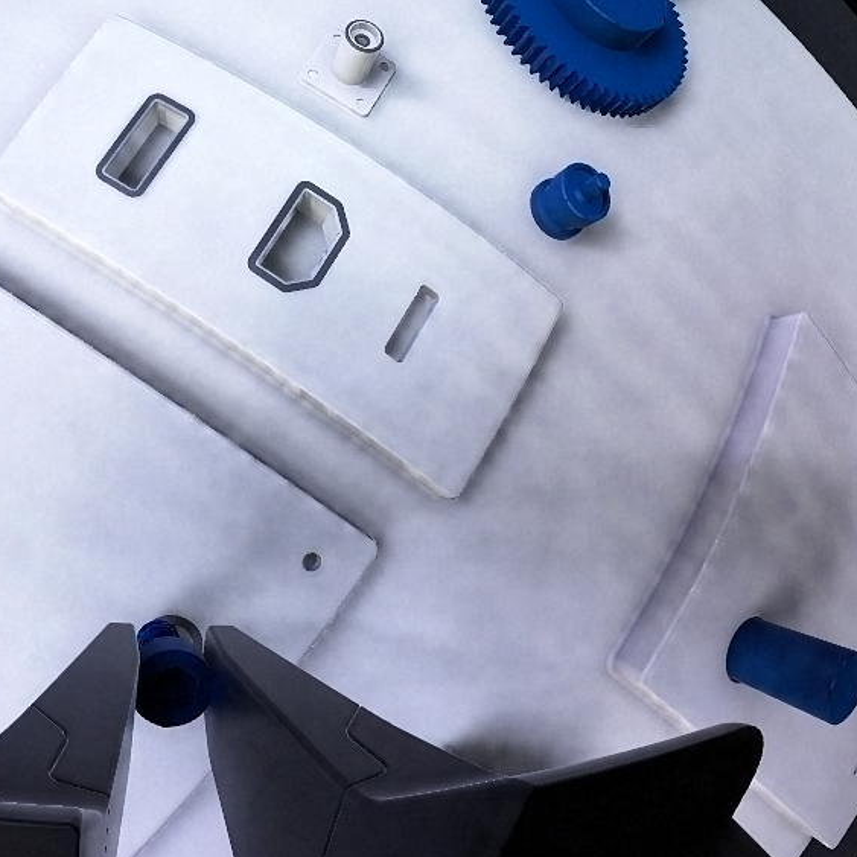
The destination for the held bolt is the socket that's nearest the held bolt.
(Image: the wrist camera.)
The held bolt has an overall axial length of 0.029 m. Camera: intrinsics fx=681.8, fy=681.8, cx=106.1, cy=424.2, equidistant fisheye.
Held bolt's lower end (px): (157, 639)
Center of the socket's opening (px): (170, 645)
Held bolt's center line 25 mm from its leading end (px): (170, 682)
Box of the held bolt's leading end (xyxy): [135, 619, 178, 660]
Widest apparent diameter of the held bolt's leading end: 43 px
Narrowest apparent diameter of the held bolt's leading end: 40 px
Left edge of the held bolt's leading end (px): (135, 638)
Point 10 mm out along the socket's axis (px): (169, 662)
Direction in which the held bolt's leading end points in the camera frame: [-0.01, 0.05, 1.00]
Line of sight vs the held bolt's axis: 16°

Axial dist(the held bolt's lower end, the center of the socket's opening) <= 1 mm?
No
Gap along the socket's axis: 5.1 mm
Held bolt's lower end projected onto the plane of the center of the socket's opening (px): (158, 632)
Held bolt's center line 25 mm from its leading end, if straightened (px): (150, 687)

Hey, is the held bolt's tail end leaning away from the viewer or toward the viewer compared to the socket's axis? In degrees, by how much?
Toward, 3°

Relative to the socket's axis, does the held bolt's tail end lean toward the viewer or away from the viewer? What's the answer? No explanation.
Toward

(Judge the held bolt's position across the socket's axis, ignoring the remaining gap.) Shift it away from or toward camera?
Away

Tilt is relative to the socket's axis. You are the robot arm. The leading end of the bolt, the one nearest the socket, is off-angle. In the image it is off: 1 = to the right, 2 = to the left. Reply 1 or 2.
2

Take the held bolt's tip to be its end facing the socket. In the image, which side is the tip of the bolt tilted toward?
Left
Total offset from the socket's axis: 3.7 mm
